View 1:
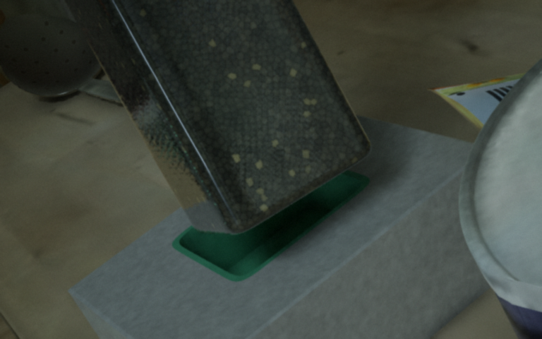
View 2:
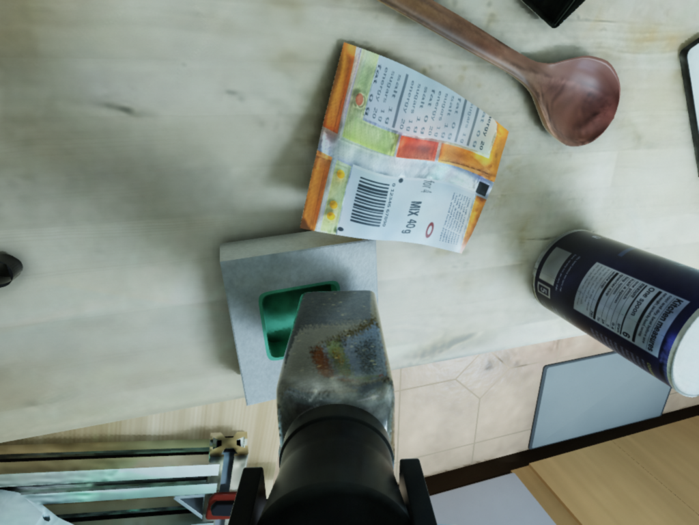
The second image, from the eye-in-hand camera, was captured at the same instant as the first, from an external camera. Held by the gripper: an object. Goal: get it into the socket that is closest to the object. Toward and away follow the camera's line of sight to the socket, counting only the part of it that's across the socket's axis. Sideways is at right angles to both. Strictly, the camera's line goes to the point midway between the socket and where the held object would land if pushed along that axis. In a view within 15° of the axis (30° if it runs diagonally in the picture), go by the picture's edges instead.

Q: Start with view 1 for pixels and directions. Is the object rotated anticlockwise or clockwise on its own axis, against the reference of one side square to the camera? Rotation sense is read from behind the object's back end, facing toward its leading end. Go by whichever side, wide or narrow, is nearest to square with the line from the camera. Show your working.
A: Across its leading end, its midline runs from (215, 237) to (348, 155)
Square to the camera, that would run from (212, 235) to (353, 156)
So it's rolled about 16° anticlockwise
Answer: anticlockwise
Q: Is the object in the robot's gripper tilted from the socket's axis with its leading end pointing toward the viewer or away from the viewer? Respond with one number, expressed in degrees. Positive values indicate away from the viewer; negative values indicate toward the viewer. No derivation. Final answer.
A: -16
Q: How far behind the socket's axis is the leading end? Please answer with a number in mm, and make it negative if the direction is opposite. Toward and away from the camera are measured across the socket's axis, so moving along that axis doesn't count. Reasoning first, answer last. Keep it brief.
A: View 1: leading end at (283, 195), socket at (267, 213)
View 2: leading end at (339, 323), socket at (303, 321)
Let g be the gap along the axis, d the offset away from view 1's camera, and s the offset to the right in view 1
s ≈ 7.4 mm
In view 1 it looks 2.3 mm out along the axis: 0.91 g + 0.41 d = 2.3
In view 2 it looks 23.2 mm across the axis (right is positive): -0.86 d + 0.51 s = 23.2
Solving: g = 12.7 mm, d = -22.6 mm
Answer: -22.6
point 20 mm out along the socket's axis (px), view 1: (239, 164)
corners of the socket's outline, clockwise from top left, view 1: (173, 242), (288, 156), (368, 182), (241, 279)
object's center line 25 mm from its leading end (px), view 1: (244, 125)
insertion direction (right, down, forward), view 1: [0.45, 0.81, 0.39]
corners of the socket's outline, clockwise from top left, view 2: (260, 295), (336, 282), (341, 344), (270, 359)
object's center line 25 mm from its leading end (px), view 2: (338, 339)
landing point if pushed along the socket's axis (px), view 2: (334, 315)
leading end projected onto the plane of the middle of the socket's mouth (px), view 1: (301, 227)
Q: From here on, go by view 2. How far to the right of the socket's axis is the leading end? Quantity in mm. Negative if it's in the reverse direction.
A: 22.8
